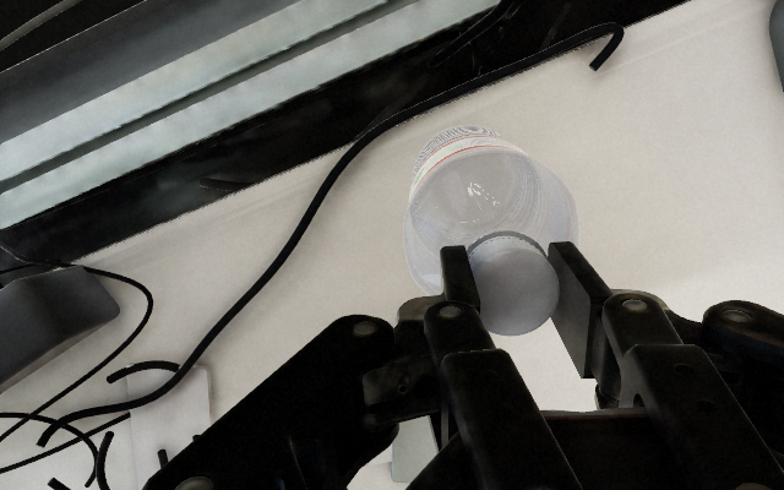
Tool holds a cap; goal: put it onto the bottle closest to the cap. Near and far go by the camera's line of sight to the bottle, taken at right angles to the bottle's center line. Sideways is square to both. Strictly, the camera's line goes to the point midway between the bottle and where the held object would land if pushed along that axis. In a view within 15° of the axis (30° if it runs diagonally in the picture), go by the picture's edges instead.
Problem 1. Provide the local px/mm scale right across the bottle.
3.2
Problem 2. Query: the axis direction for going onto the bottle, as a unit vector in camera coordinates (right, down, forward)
[0.06, -0.27, 0.96]
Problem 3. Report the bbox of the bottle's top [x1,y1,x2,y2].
[464, 228, 538, 298]
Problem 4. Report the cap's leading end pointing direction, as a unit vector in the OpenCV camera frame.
[0.01, -0.28, 0.96]
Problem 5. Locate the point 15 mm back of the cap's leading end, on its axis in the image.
(512, 292)
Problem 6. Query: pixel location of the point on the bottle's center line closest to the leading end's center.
(507, 279)
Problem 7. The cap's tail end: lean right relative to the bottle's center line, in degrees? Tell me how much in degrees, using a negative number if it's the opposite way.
2.1
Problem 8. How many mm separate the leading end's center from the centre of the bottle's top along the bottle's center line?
14.6 mm
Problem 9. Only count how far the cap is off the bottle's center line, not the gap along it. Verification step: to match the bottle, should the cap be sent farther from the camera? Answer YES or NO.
YES
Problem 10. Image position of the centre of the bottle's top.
(501, 264)
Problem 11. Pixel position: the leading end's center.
(502, 274)
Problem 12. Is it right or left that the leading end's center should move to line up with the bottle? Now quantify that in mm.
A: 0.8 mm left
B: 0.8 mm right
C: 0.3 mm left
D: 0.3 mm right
B
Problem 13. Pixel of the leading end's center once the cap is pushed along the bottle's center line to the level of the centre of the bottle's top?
(497, 260)
